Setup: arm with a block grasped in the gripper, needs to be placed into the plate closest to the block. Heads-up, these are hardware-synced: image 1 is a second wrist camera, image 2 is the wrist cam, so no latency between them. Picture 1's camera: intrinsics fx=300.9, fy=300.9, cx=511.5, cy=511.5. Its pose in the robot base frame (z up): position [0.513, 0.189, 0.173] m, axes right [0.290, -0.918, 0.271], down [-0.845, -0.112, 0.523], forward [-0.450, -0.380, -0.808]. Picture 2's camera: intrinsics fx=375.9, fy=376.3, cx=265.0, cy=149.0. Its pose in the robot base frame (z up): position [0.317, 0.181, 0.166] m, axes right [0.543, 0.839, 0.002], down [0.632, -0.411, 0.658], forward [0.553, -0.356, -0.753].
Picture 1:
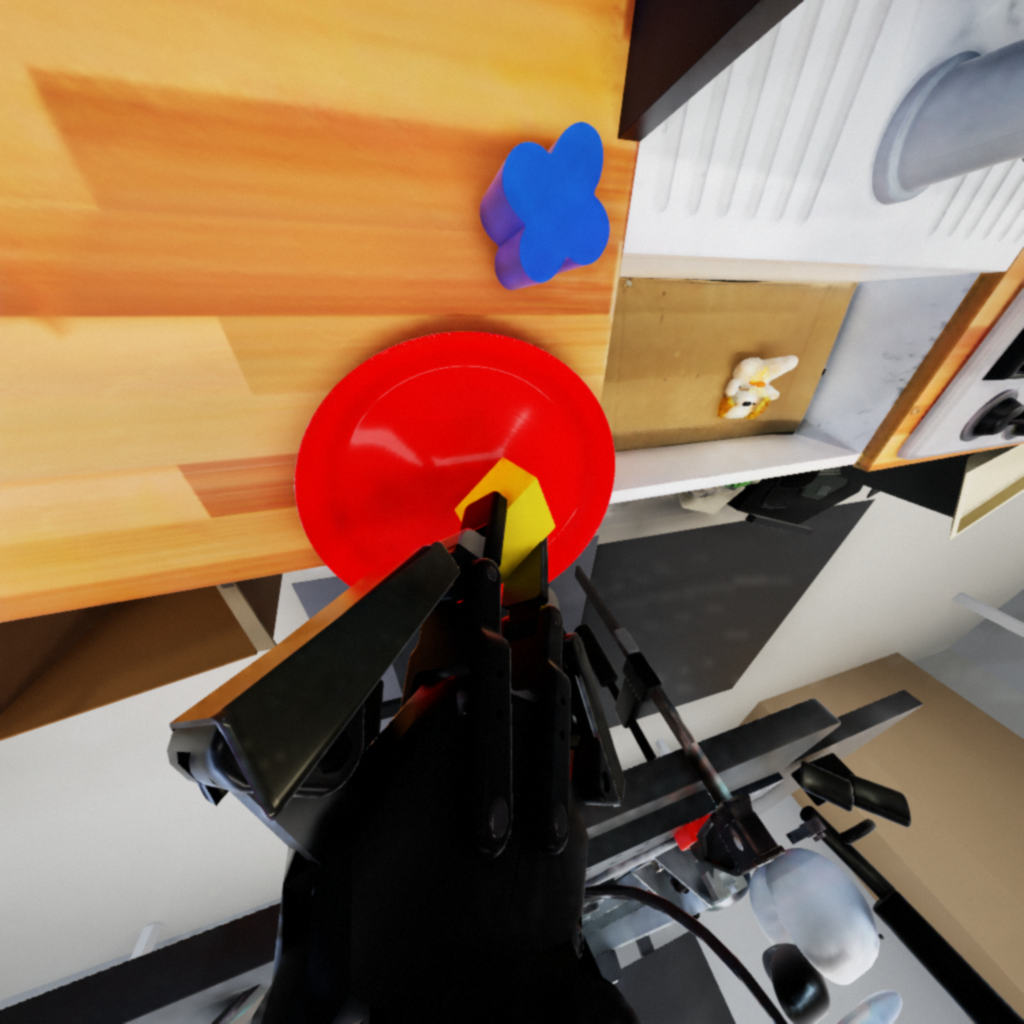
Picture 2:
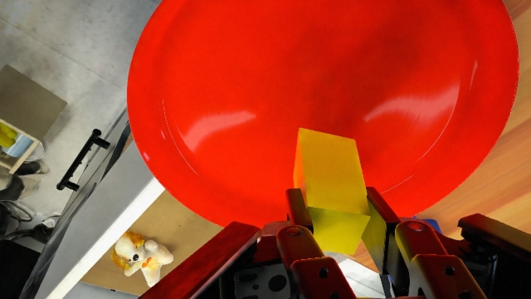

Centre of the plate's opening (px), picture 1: (477, 509)
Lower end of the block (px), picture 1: (489, 503)
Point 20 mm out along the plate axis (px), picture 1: (483, 528)
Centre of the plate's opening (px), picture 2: (317, 133)
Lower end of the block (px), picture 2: (322, 158)
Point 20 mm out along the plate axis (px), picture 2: (321, 161)
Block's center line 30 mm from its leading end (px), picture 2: (330, 213)
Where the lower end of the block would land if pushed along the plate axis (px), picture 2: (320, 148)
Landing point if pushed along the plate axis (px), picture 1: (486, 496)
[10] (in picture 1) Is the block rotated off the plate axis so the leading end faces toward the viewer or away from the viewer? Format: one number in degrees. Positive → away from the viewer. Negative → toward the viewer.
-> 6
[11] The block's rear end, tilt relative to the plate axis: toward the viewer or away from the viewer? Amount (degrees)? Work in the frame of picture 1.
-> Toward, 6°
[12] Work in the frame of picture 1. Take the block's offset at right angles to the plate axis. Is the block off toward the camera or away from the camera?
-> toward the camera
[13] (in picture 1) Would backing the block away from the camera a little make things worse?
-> No
